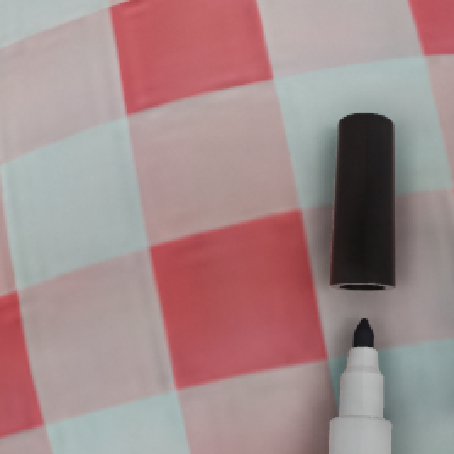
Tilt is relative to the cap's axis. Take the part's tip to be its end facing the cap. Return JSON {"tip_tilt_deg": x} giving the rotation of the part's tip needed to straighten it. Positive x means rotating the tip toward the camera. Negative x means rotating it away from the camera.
{"tip_tilt_deg": 14.2}

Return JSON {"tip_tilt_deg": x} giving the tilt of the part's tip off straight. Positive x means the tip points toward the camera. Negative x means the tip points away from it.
{"tip_tilt_deg": -14.2}

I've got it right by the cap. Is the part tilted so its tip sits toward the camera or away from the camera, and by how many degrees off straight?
Tip away from the camera, 14.2°
